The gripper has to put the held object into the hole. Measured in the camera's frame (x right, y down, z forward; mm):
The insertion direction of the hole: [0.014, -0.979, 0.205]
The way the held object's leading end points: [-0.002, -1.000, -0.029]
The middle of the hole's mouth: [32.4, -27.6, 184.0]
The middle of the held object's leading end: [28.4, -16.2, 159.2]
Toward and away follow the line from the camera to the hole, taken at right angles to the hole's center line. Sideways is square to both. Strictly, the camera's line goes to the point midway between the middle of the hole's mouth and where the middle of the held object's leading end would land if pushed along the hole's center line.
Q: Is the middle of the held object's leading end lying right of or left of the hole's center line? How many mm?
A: 0 mm

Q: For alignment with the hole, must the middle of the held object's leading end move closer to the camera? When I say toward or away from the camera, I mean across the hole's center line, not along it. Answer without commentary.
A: no

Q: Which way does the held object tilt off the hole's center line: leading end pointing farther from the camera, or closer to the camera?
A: closer

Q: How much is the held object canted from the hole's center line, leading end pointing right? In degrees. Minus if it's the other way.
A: 1.6
